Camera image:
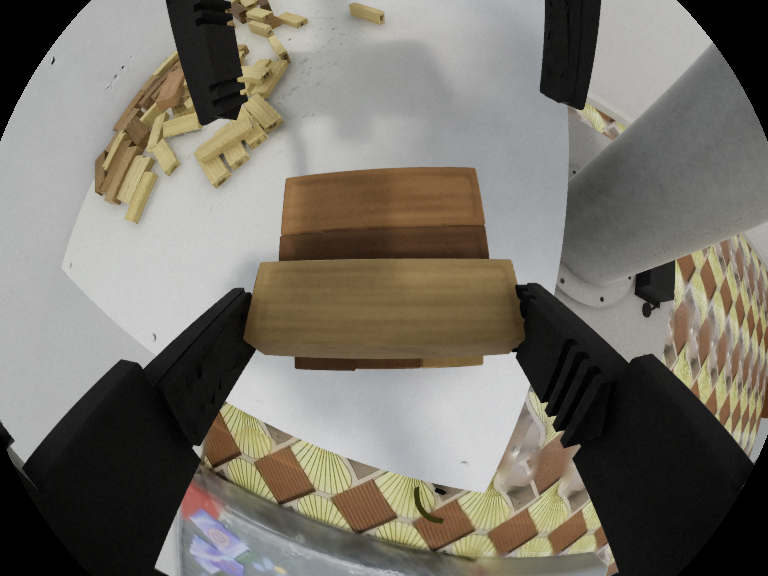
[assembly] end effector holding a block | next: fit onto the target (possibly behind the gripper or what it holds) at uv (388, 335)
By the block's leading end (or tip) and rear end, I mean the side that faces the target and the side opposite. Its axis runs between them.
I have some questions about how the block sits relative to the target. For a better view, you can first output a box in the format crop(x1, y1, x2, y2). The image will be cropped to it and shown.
crop(190, 190, 540, 540)
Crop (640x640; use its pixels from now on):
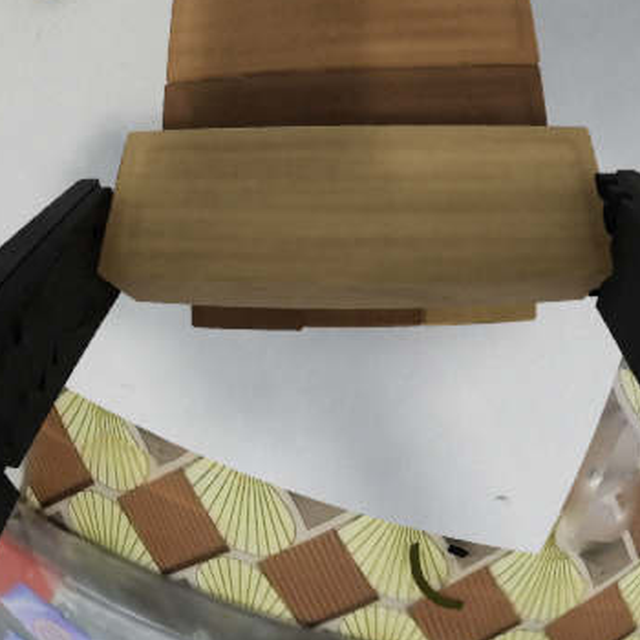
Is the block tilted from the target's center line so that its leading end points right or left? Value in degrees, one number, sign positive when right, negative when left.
-1
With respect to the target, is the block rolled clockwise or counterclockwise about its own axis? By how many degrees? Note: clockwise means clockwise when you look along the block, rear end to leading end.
Clockwise, 1°
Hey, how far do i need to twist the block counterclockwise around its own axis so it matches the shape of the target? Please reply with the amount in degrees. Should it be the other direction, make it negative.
1
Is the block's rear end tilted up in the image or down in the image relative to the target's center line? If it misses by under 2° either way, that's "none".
Up
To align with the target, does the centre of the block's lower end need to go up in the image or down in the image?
Down
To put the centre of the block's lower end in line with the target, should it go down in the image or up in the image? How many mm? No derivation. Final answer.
Down, 5 mm
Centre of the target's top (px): [362, 266]
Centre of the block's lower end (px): [357, 236]
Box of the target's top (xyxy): [299, 201, 425, 329]
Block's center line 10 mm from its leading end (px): [356, 207]
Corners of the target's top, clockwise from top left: [299, 205], [420, 201], [425, 326], [302, 329]
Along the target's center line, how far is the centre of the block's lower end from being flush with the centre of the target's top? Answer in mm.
Can't tell exactly from nearly end-on: about 13 to 24 mm. A look from the side would settle it.
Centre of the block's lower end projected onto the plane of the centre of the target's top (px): [361, 241]
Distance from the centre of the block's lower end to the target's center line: 5 mm
